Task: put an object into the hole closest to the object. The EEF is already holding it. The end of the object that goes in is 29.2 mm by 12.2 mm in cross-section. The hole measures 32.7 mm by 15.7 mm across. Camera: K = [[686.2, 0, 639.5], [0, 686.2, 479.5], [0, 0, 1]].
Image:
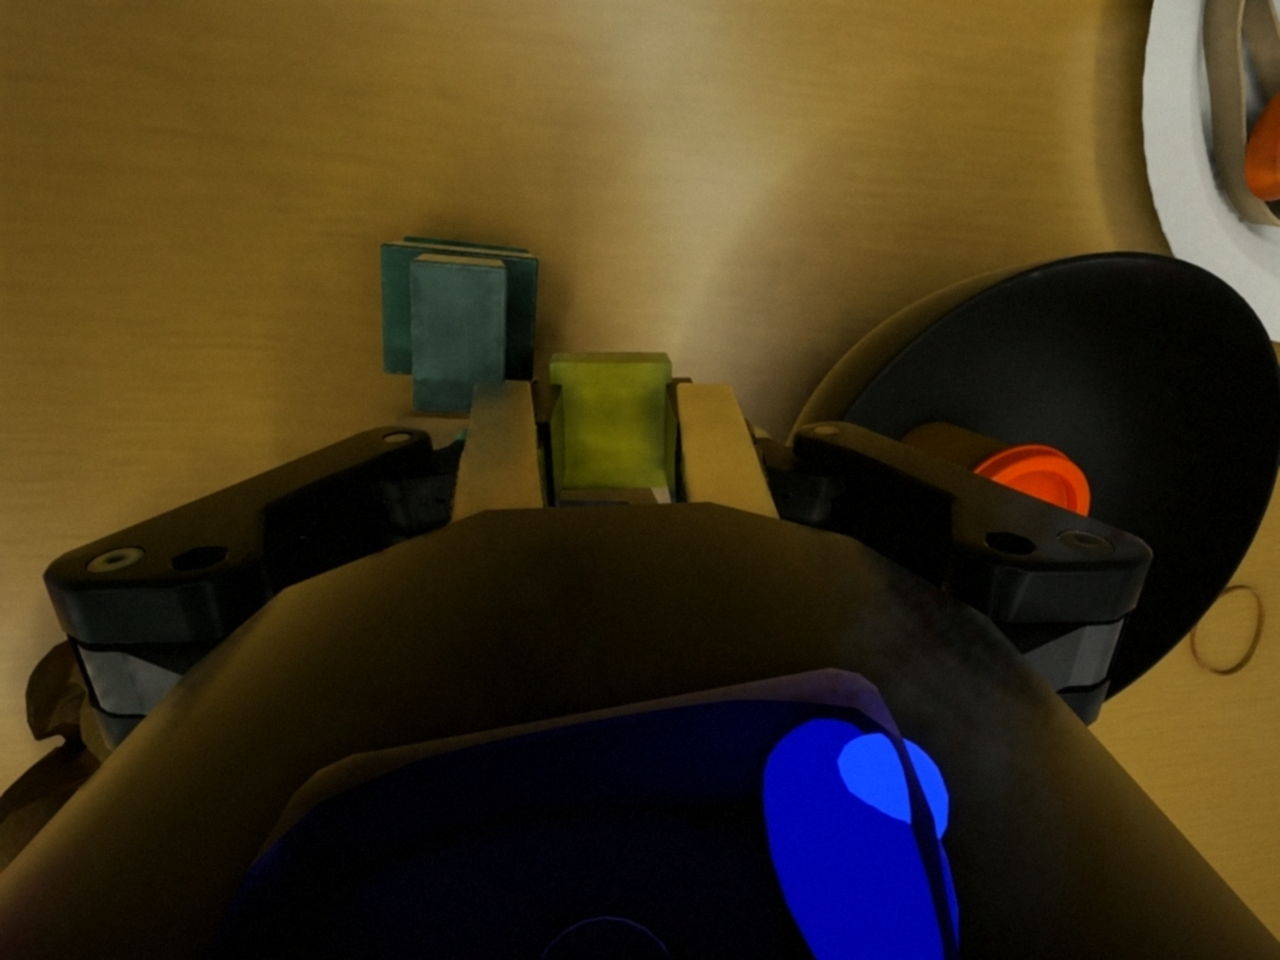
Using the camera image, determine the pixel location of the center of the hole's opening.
(569, 512)

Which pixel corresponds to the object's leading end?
(611, 482)

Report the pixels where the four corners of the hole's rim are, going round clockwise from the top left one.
(501, 498), (629, 501), (639, 527), (500, 525)

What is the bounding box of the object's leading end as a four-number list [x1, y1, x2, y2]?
[554, 473, 668, 492]

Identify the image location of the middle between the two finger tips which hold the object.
(611, 418)

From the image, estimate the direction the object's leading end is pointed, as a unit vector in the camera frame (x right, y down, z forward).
[0.00, 0.93, 0.36]

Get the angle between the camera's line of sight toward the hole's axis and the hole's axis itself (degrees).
66

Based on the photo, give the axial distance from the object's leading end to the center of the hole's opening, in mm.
4.7

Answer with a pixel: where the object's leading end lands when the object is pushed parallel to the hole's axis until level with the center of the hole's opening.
(610, 499)

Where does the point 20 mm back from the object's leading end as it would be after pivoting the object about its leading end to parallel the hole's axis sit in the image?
(618, 407)

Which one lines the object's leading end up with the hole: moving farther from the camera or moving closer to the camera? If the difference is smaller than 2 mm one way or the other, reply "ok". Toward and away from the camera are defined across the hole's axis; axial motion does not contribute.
Closer

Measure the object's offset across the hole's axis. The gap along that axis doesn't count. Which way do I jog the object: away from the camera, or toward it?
toward

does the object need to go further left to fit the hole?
yes

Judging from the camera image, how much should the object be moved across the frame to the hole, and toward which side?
10.1 mm toward the left

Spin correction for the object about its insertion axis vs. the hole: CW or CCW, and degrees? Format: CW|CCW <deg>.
CCW 8

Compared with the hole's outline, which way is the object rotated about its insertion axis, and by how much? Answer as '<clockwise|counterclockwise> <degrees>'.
clockwise 8

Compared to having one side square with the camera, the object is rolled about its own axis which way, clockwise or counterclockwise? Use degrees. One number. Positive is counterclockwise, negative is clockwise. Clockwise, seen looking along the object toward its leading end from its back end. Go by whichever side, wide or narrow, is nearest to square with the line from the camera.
0

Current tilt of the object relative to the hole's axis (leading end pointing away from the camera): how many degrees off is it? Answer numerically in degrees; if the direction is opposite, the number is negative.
0
